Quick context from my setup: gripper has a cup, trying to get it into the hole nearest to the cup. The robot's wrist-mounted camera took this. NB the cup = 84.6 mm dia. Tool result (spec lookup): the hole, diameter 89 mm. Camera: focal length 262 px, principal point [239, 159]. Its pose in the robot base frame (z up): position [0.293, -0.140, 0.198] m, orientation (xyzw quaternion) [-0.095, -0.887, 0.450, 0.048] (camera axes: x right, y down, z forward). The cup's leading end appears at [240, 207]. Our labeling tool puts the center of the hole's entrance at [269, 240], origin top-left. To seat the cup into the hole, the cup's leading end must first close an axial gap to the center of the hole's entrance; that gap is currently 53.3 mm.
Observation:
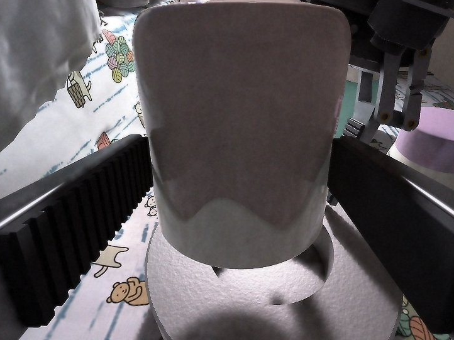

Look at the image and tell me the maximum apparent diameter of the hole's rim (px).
129
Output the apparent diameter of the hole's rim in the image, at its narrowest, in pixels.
107
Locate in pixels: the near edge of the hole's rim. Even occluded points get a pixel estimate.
[268, 304]
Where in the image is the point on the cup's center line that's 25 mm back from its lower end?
[240, 165]
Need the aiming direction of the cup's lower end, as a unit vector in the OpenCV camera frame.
[0.00, 0.91, 0.42]
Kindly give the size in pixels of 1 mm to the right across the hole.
1.4
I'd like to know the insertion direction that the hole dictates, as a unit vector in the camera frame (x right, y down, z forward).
[0.00, 0.81, 0.59]
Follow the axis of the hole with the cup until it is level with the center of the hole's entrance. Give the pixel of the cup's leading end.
[240, 263]
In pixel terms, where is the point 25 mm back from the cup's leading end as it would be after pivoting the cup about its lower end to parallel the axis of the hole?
[240, 170]
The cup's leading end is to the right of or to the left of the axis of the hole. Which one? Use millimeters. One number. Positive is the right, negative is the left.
-18.6
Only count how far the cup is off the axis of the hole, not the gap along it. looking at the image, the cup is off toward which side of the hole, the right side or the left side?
the left side
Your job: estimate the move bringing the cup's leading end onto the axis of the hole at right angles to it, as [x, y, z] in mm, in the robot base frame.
[-24.1, -13.8, 0.0]
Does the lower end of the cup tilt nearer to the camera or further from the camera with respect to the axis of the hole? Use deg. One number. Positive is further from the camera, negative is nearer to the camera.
-11
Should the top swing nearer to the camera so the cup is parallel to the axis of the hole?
Yes
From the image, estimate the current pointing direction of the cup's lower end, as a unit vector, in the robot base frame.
[0.04, 0.19, -0.98]
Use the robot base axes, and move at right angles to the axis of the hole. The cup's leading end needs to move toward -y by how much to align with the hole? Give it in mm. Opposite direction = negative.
13.8
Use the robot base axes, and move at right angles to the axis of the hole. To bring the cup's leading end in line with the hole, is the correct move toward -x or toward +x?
-x
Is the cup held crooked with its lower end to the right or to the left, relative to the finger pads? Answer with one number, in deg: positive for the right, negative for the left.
0
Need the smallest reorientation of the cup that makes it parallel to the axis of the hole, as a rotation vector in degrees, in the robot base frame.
[-11, 3, 0]
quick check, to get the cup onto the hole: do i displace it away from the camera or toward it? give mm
away from the camera, 20.6 mm
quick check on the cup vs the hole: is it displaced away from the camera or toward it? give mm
toward the camera, 20.6 mm
